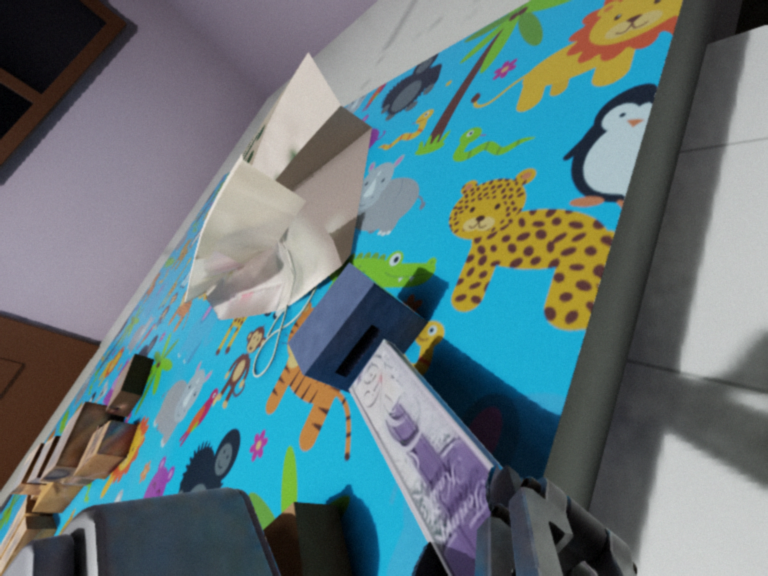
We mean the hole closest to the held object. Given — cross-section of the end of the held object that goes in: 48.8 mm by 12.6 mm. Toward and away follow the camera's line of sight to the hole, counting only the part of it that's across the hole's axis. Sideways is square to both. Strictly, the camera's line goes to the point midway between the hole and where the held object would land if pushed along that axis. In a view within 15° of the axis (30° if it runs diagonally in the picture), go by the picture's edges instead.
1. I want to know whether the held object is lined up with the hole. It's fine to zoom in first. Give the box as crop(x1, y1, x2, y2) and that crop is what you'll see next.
crop(240, 236, 580, 576)
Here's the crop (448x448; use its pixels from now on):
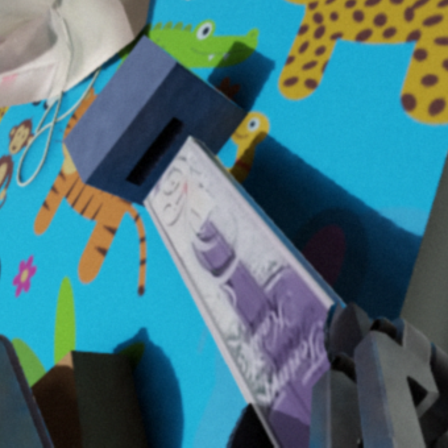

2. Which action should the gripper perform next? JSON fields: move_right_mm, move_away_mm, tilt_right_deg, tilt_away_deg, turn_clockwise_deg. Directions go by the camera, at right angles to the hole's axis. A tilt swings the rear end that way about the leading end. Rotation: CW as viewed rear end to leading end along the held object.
{"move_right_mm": -0.6, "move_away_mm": 0.2, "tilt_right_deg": 2, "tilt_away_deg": 5, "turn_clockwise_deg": 3}

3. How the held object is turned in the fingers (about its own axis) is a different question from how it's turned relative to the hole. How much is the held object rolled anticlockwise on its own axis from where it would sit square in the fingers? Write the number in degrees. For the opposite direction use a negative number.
+1

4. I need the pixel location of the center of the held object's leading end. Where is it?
(172, 171)

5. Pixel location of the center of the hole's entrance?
(156, 152)

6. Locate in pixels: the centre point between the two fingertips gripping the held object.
(303, 361)

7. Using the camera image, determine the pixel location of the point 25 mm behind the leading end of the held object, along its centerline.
(189, 196)

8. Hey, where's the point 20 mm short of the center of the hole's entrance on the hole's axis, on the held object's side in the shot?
(170, 170)

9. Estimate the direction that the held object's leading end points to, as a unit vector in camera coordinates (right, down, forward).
[-0.41, -0.35, 0.84]

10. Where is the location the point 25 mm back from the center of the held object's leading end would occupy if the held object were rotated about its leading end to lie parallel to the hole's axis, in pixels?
(193, 197)

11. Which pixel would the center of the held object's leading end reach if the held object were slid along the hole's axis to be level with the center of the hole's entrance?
(157, 151)
